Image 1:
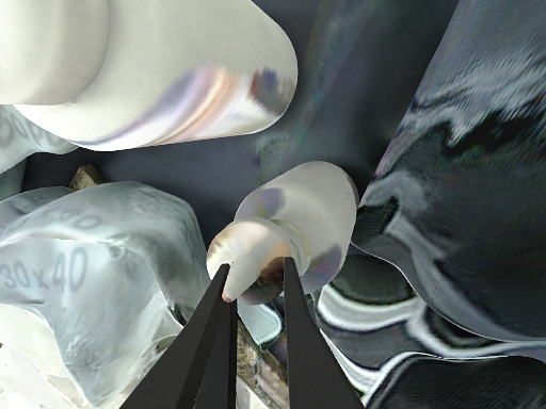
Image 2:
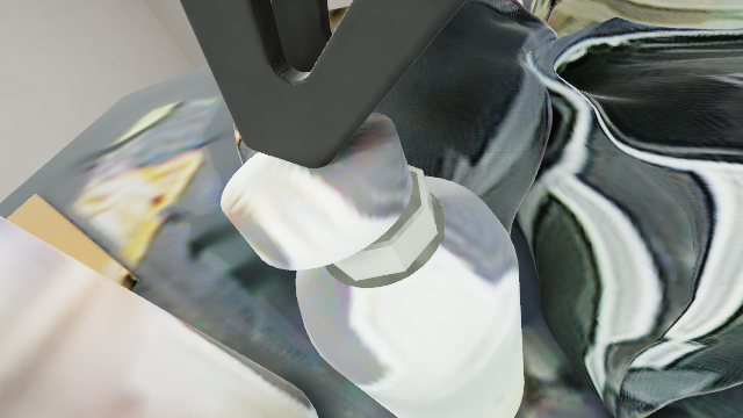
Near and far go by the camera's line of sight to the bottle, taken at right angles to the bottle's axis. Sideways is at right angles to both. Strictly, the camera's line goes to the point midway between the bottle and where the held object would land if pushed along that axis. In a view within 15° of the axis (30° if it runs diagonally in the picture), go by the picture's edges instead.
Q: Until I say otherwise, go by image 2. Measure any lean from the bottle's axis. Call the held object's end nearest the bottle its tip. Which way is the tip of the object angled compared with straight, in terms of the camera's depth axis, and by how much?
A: Toward the camera, 7°
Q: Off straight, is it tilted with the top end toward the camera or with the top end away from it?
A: Top away
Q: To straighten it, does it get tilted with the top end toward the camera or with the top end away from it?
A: Top toward
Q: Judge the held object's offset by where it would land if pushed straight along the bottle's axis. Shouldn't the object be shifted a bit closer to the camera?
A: No
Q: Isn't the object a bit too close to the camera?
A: Yes
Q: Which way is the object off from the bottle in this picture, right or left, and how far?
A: Left, 7.1 mm
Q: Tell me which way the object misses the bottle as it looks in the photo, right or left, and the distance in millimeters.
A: Left, 7.1 millimeters
